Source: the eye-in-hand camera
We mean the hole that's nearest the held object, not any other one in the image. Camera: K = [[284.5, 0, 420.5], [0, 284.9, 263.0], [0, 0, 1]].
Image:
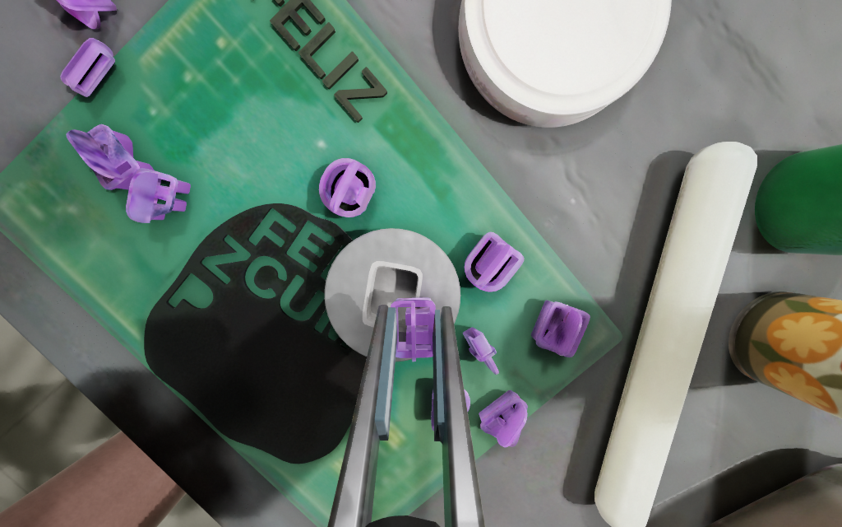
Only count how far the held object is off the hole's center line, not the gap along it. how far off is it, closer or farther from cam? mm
farther, 10 mm
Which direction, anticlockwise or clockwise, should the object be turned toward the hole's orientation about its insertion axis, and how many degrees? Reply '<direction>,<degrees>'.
clockwise,11.4
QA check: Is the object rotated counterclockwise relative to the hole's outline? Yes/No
Yes
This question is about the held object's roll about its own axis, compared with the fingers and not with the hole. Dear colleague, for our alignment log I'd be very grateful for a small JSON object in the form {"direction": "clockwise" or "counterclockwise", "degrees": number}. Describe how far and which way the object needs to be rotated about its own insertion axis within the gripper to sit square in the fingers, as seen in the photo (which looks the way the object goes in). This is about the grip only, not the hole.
{"direction": "clockwise", "degrees": 2.5}
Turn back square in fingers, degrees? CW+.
+2.5°
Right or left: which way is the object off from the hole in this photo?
It's off to the right.
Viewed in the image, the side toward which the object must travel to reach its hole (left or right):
Left
